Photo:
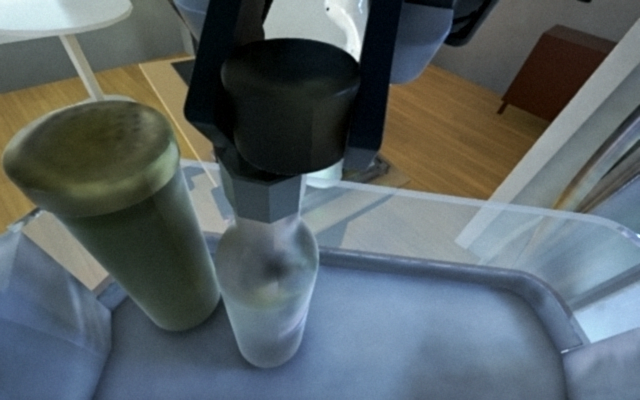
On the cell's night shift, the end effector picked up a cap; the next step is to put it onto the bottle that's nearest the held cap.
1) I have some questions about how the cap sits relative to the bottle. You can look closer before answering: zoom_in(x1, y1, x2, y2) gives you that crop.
zoom_in(220, 30, 450, 260)
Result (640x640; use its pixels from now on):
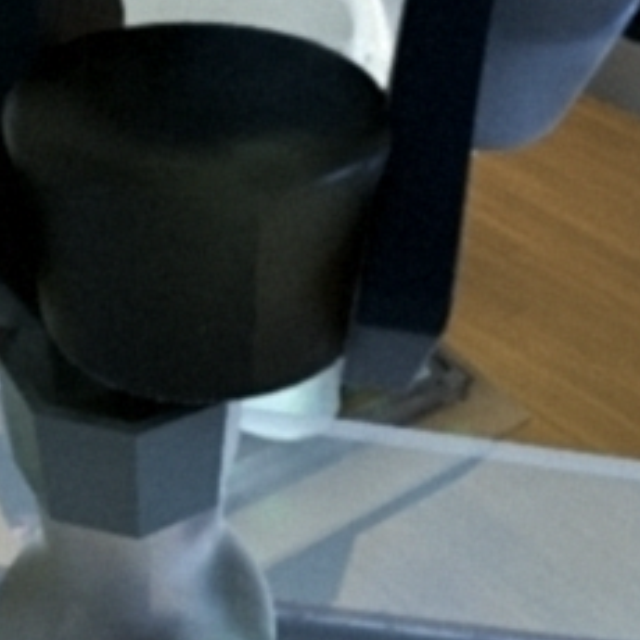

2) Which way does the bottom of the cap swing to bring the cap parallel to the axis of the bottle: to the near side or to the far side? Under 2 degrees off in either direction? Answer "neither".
neither

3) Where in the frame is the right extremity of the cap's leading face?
(365, 298)

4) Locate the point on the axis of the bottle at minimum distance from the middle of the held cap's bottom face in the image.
(123, 291)

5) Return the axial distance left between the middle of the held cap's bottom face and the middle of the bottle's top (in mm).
6.5 mm

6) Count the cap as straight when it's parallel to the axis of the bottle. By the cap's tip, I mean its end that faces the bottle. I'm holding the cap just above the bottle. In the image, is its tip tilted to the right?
Yes

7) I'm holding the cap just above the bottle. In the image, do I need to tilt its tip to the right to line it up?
No

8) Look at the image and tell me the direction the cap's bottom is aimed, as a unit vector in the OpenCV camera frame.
[-0.06, 0.66, 0.75]

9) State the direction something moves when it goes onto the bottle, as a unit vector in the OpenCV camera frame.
[-0.12, 0.65, 0.75]

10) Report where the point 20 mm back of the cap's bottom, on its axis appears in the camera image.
(206, 86)

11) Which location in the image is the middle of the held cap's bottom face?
(207, 297)

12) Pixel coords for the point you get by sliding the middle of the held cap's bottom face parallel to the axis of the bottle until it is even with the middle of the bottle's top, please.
(204, 349)

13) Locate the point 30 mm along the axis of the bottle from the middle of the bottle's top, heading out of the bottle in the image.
(116, 27)

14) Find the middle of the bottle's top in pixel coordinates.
(125, 343)
